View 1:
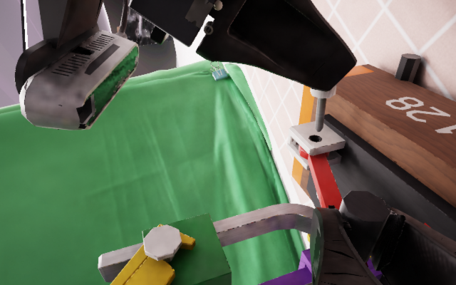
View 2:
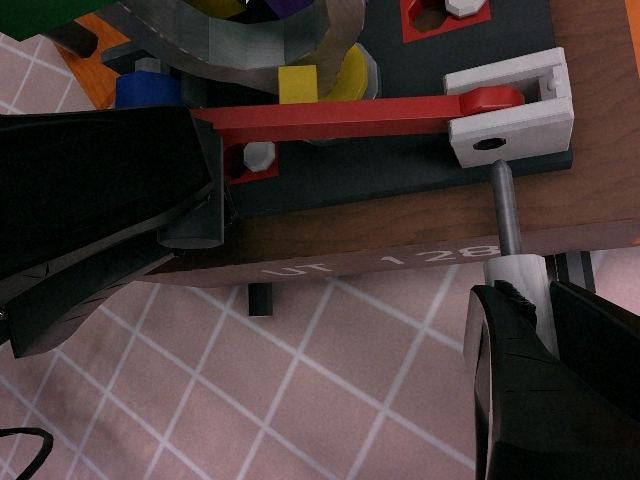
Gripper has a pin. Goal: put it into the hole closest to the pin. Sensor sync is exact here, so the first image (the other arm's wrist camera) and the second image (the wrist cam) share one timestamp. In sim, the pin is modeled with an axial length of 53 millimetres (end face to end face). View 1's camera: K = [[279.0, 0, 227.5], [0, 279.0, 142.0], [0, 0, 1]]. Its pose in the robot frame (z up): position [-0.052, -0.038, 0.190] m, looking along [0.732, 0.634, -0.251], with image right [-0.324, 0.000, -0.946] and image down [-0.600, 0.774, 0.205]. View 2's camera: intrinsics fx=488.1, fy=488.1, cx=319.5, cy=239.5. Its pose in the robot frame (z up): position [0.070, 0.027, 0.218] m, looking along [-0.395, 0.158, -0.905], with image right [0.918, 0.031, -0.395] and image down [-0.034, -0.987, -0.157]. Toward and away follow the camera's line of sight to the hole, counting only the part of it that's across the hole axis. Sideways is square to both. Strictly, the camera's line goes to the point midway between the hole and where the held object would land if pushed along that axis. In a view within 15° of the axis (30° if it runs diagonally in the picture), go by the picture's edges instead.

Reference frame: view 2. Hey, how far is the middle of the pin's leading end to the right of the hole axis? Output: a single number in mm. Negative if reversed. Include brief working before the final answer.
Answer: Leading end at [499, 160], hole at [489, 144]
Gap along the axis ≈ 4.0 mm
Pushed straight in, it lands at [497, 146]
Its miss has a component of 7.9 px right
Scale that way ≈ 4.17 px/mm
Offset = 7.9 / 4.17 = 1.9 mm
Answer: 1.9
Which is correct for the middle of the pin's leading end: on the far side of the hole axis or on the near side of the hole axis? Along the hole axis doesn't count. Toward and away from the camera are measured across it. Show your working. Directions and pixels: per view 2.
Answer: View 2: leading end at [499, 160], hole at [489, 144]
View 1: leading end at [318, 131], hole at [315, 138]
Let g be the gap along the axis, d the offset away from view 2's camera, and s the offset to the right in view 2
s ≈ 1.9 mm
In view 2 it looks 4.7 mm out along the axis: 0.94 g + 0.34 d = 4.7
In view 1 it looks 1.1 mm across the axis (right is positive): 0.8 d - 0.6 s = 1.1
Solving: g = 4.0 mm, d = 2.8 mm
Answer: Far side
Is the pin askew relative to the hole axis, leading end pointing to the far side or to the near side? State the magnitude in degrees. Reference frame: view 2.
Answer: 4 degrees to the far side
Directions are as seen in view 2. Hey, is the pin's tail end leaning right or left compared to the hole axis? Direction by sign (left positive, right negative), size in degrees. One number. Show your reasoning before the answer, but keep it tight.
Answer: Leading end at [499, 160]
30 mm back along its center line: [514, 275]
If it were straight, that would be at [513, 277]
The difference has a component of 1.4 px right
At about 4.41 px/mm, that's 1.4 / 4.41 = 0.3 mm
Its tail end leans asin(0.3 / 30) = 1° that way, so its leading end points left
Answer: -1
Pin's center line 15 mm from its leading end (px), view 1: [320, 110]
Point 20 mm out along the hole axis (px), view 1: [320, 110]
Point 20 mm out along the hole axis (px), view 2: [498, 220]
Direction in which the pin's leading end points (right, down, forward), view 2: [-0.03, -0.97, 0.26]
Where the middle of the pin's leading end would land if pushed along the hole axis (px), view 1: [317, 136]
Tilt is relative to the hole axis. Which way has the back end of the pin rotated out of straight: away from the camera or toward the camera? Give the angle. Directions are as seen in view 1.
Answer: Toward the camera, 2°
